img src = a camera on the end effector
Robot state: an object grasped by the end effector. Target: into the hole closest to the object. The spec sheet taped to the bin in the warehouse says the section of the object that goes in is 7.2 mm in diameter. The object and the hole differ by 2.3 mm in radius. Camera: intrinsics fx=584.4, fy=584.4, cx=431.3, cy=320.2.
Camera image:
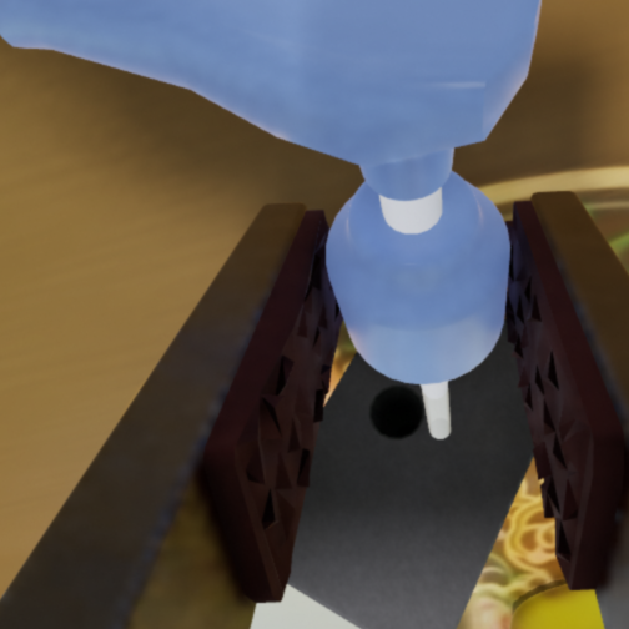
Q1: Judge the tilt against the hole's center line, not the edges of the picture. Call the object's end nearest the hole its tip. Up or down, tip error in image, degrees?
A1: Down 1.9°
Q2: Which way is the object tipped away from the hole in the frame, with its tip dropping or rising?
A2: dropping
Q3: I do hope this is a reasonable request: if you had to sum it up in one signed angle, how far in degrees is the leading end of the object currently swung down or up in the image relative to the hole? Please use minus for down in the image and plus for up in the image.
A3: -1.9°
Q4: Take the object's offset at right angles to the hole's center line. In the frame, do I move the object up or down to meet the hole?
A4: up
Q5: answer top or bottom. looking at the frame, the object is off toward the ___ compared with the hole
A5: bottom
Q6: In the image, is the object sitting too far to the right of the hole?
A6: Yes
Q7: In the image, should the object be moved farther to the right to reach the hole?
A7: No
